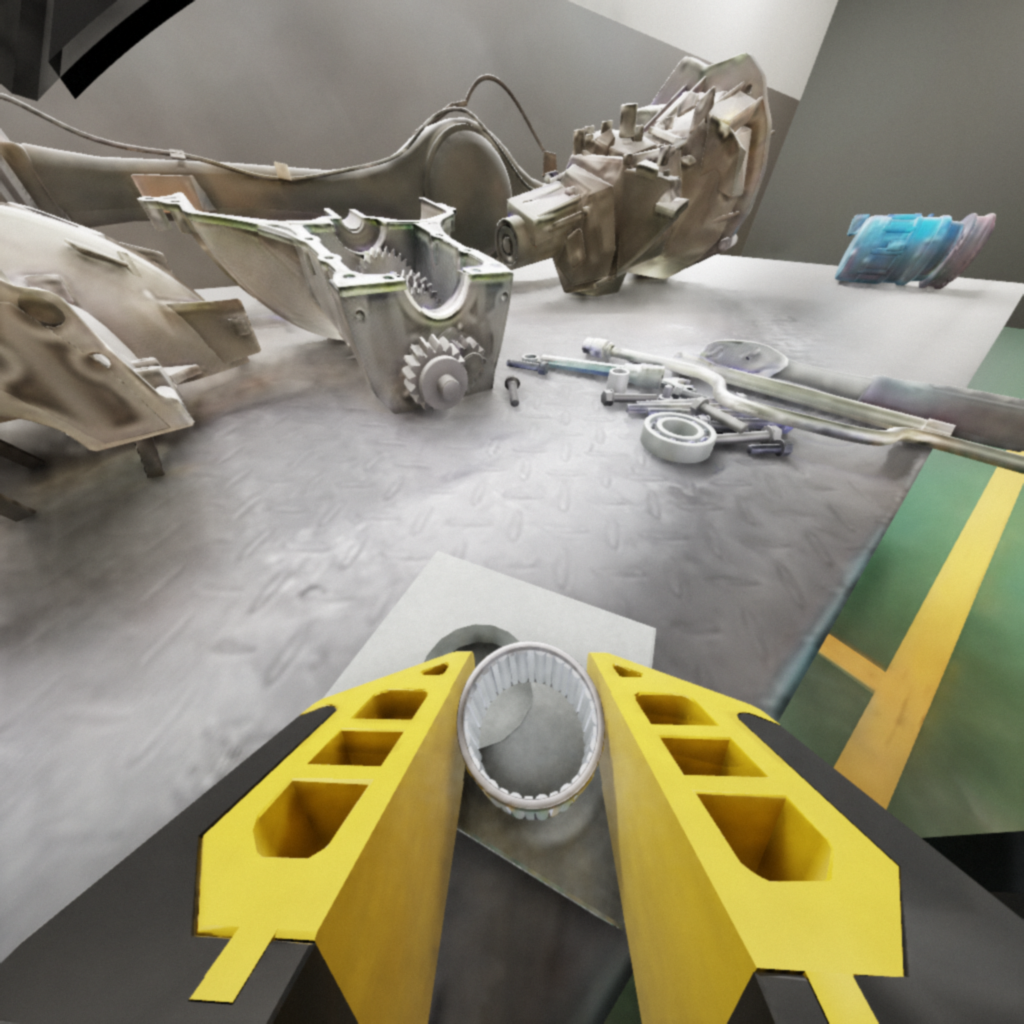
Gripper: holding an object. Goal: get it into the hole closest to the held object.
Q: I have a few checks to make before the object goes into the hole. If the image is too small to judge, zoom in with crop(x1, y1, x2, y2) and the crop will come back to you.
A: crop(210, 444, 790, 1024)
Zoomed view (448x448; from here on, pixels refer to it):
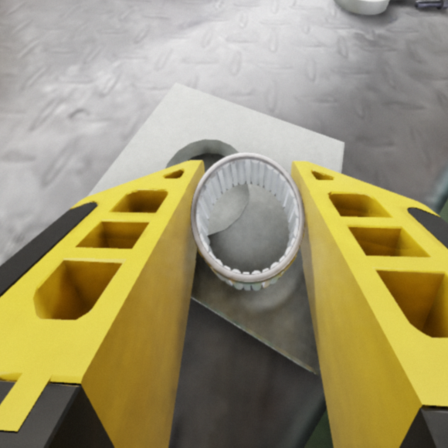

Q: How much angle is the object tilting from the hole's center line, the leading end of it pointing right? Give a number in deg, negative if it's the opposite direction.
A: 4

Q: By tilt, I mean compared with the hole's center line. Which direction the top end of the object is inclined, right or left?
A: It is inclined to the left.

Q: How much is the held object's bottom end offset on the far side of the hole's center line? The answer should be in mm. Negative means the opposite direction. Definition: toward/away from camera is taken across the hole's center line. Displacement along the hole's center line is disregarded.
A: -18

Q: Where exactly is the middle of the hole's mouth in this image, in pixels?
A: (205, 181)

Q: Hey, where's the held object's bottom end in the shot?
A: (248, 228)

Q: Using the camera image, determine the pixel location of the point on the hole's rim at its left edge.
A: (160, 183)

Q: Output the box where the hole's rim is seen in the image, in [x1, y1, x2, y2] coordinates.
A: [160, 139, 250, 235]

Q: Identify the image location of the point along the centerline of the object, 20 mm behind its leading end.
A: (246, 209)

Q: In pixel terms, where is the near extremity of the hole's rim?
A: (205, 235)

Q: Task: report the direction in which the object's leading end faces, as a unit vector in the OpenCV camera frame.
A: [0.06, 0.74, 0.67]

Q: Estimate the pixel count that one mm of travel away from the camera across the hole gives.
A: 2.6

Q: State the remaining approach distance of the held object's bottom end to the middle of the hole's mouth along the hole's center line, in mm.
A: 5 mm

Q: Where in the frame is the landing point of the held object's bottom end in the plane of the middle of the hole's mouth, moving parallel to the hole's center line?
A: (247, 231)

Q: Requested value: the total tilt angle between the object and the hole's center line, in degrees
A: 4 deg
